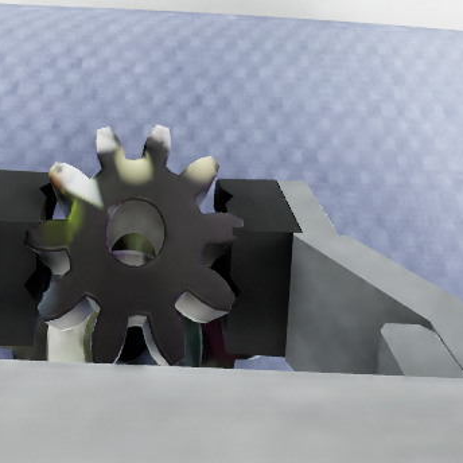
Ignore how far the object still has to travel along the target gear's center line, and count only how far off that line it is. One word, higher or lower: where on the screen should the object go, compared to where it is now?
lower
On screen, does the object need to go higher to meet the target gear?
No
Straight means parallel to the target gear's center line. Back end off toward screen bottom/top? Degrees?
Toward screen top, 7°
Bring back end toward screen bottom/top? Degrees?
Toward screen bottom, 7°
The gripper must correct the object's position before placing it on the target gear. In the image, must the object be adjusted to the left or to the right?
To the left
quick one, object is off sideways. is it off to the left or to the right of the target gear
to the right
